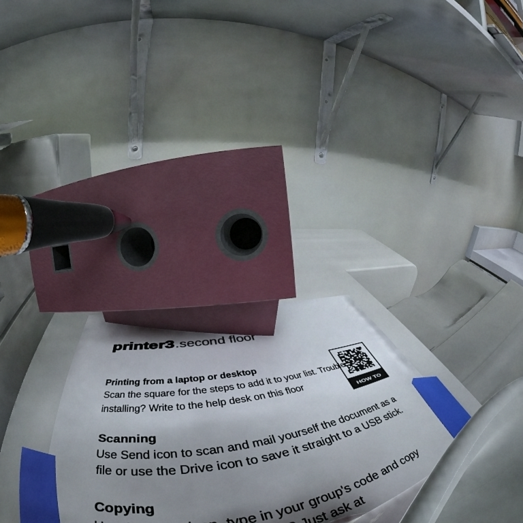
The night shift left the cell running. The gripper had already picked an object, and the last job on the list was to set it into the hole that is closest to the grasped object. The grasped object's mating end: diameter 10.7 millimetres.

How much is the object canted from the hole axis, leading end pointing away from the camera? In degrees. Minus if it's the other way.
0

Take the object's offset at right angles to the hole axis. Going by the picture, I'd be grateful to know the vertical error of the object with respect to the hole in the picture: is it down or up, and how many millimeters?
Up, 9.8 mm

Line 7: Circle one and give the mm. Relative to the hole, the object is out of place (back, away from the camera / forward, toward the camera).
Back, away from the camera, 3.4 mm

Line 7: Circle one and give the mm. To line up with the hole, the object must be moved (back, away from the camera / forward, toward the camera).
Forward, toward the camera, 3.4 mm
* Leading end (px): (127, 221)
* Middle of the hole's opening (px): (136, 246)
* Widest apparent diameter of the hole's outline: 39 px
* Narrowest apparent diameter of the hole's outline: 34 px
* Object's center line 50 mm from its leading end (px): (30, 223)
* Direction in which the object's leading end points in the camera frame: [-0.02, -0.14, 0.99]
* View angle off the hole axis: 26°

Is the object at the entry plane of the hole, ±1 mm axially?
Yes
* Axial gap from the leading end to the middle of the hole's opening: 0.6 mm
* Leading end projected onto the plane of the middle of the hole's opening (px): (128, 221)
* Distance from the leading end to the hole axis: 10.4 mm
